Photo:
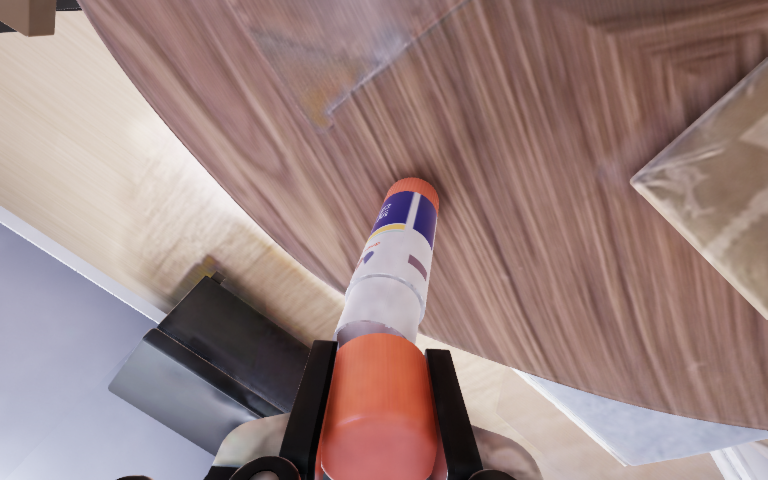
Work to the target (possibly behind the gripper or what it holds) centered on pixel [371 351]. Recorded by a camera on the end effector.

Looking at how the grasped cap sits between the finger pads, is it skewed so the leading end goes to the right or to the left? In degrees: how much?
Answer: Left, 1 deg
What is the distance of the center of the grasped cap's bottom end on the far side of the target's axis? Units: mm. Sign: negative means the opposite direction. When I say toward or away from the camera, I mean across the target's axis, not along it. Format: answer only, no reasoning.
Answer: 1.7
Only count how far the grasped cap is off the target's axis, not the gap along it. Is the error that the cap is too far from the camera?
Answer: Yes
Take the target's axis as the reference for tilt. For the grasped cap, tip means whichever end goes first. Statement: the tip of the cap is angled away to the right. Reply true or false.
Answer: false
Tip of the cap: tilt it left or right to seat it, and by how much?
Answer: Right by 10°
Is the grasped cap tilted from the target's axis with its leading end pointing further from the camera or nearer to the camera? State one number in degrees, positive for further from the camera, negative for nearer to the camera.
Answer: 9
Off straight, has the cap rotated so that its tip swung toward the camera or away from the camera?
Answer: Away from the camera
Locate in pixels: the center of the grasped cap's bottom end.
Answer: x=379, y=371
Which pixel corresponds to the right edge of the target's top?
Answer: x=412, y=362
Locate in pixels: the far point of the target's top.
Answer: x=365, y=376
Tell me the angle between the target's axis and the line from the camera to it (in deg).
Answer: 50 deg
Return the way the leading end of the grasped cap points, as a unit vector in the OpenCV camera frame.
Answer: [-0.01, -0.42, 0.91]
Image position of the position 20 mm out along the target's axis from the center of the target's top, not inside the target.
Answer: x=354, y=415
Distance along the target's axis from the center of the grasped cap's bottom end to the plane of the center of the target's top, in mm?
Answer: 4.7 mm
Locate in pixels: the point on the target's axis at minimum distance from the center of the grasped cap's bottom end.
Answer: x=368, y=364
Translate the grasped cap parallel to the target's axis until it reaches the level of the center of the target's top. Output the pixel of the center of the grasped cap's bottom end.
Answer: x=382, y=357
